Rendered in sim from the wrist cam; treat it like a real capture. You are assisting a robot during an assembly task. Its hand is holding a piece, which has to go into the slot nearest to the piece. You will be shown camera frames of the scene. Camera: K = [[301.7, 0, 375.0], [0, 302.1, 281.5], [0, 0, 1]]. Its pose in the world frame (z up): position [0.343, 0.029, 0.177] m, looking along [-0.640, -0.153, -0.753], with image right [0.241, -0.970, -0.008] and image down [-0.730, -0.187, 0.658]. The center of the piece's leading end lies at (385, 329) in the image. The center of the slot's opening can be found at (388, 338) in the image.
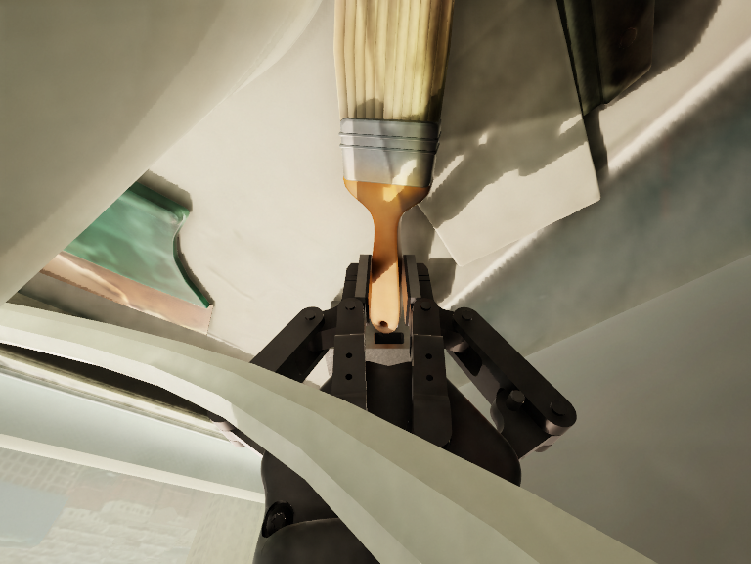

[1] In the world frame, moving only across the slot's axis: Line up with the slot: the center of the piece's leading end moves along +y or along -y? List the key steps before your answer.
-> Move right ≈ 2.3 mm, along [0.26, -0.97, 0.03]
Move to the far side ≈ -7.5 mm, along [0.01, -0.03, -1.00]
y: 2.3 × -0.97 + -7.5 × -0.03 = -2.0 mm
=> -y
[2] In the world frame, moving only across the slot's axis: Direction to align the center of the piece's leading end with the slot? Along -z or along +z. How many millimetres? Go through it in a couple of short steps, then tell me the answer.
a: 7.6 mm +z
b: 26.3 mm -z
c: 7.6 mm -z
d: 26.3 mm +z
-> Move right ≈ 2.3 mm, along [0.26, -0.97, 0.03]
Move to the far side ≈ -7.5 mm, along [0.01, -0.03, -1.00]
z: 2.3 × 0.03 + -7.5 × -1.0 = 7.6 mm
=> a
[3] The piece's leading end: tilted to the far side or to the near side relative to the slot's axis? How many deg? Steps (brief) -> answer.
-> If it were straight, the piece would be seen about 40° from end-on
It's seen about 37° from end-on
Its tail end leans 40 - 37 = 3° to the near side, so its leading end points to the far side
=> Far side, 3°
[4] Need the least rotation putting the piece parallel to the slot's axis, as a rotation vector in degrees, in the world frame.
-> [-1, 3, 0]
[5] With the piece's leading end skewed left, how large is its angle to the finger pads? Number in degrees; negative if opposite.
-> 0
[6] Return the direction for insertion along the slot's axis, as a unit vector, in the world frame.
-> [-0.97, -0.26, 0.00]
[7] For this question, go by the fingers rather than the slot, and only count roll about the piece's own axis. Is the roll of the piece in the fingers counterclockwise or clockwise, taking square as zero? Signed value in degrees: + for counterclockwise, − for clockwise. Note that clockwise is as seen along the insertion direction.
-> -14
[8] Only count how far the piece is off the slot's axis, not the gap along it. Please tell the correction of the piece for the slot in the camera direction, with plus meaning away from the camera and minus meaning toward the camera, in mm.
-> -7.5 mm
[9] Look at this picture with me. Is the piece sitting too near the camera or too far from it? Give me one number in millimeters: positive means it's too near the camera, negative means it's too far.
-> -7.5 mm
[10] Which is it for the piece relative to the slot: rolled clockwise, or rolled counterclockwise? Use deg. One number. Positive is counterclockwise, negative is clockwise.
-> -15
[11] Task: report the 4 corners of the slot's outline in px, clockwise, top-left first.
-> (373, 332), (403, 332), (404, 344), (373, 344)
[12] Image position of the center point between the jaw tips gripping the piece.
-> (386, 273)
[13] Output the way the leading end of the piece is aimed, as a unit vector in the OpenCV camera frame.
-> [0.02, 0.72, 0.69]
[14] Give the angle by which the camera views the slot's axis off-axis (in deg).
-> 38°
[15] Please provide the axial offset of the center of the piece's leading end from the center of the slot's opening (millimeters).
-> 1.1 mm
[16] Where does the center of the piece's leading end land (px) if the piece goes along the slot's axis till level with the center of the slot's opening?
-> (385, 330)
